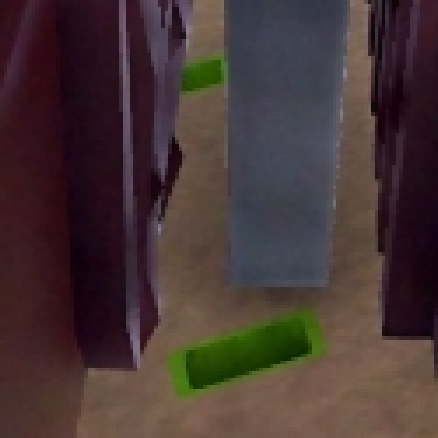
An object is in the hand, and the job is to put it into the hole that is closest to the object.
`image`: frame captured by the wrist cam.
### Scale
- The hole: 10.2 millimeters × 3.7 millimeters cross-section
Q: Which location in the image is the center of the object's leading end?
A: [278, 276]

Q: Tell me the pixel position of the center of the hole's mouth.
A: [247, 352]

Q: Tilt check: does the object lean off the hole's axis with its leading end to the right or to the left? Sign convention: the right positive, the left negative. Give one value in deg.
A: -8

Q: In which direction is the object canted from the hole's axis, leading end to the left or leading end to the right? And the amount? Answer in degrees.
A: left, 8 deg

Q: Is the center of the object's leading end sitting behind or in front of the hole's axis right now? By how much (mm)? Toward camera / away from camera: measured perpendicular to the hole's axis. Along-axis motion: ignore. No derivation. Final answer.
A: behind, 5.5 mm

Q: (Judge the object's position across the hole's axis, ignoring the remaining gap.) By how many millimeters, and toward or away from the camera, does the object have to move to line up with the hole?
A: 5.5 mm toward the camera.

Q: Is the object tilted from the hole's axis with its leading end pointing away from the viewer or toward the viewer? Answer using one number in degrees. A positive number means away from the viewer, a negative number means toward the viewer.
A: 3

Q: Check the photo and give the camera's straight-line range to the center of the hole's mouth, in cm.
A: 11.2 cm

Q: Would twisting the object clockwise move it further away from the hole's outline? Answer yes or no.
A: Yes

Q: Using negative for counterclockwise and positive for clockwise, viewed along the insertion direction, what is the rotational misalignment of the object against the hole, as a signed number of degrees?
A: +15°

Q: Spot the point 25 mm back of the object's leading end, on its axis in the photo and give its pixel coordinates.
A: [288, 56]

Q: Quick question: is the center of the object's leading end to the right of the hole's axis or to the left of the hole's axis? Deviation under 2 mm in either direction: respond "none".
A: right

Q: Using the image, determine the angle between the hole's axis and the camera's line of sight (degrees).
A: 37 deg

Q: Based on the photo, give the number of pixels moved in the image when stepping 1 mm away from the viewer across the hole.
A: 10.7

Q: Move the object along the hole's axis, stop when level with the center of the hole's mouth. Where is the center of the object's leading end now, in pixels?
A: [280, 287]
